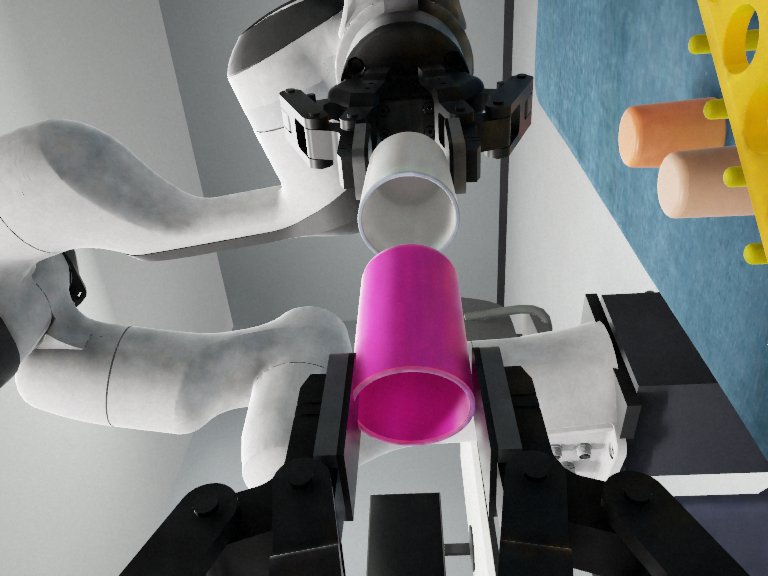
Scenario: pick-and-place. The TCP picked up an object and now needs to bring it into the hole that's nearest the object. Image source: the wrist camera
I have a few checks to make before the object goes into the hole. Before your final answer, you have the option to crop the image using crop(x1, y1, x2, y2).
crop(260, 60, 640, 440)
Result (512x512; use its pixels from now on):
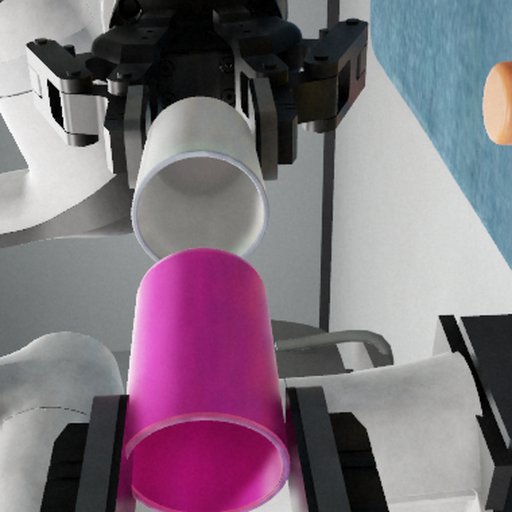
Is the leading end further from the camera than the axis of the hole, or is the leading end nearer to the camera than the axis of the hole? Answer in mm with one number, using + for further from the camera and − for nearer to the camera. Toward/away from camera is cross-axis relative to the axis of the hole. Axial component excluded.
3.7
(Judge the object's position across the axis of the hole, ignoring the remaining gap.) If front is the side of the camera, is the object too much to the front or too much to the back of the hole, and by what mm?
Too much to the back, 3.7 mm.
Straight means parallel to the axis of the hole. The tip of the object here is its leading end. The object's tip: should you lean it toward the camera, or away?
away
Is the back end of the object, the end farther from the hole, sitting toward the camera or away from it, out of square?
Away from it
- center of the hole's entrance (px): (200, 216)
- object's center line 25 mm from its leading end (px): (204, 367)
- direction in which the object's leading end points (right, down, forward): [0.00, -0.68, 0.73]
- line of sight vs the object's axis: 42 degrees
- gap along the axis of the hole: 31.4 mm
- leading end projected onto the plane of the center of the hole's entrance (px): (198, 229)
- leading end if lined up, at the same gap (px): (203, 275)
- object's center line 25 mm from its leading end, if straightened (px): (204, 349)
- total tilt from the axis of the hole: 11 degrees
